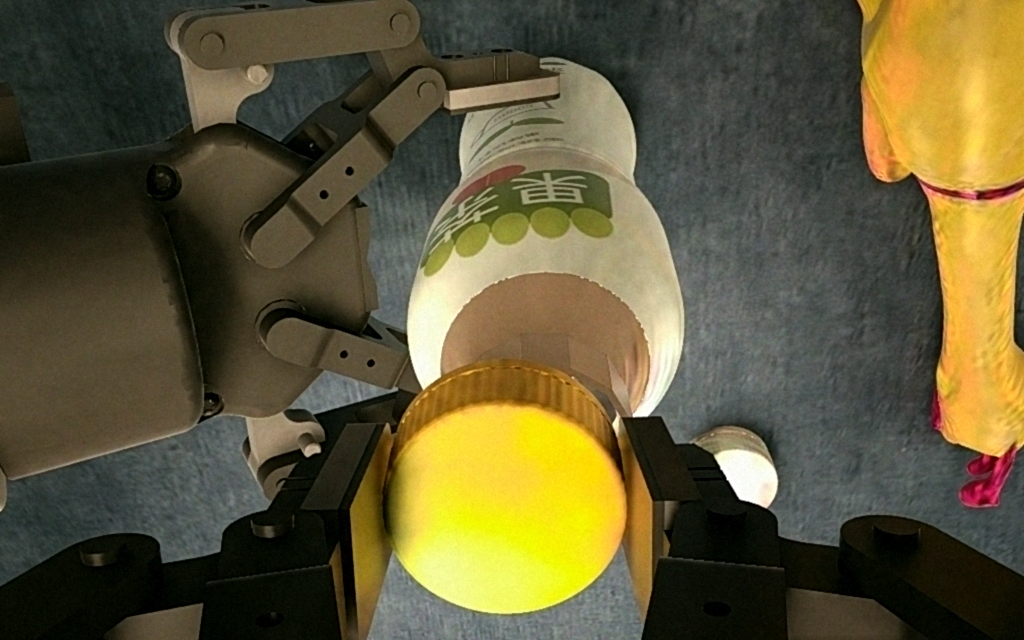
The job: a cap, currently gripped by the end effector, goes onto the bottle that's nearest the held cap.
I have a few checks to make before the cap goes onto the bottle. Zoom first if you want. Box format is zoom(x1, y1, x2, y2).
zoom(300, 150, 750, 600)
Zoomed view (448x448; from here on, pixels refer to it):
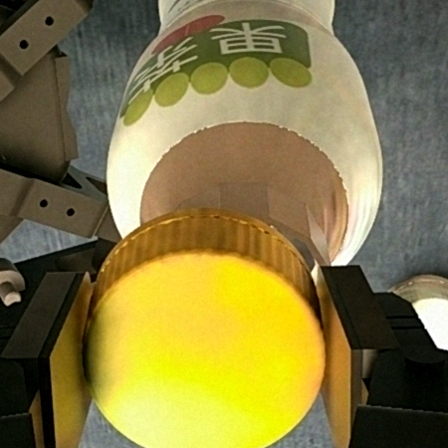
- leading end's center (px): (205, 310)
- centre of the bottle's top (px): (243, 294)
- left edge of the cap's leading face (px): (92, 310)
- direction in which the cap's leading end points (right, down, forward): [0.01, -0.35, 0.94]
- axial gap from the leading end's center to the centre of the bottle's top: 10 mm
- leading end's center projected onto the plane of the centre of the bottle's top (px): (206, 279)
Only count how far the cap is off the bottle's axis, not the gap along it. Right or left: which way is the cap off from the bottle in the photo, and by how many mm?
Left, 7 mm
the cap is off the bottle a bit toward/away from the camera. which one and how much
toward, 3 mm
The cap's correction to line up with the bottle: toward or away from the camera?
Away
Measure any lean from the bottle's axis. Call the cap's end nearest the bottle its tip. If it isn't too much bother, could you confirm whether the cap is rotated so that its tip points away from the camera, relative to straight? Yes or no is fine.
Yes
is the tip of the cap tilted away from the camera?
yes
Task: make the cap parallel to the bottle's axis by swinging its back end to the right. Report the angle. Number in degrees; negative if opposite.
-1
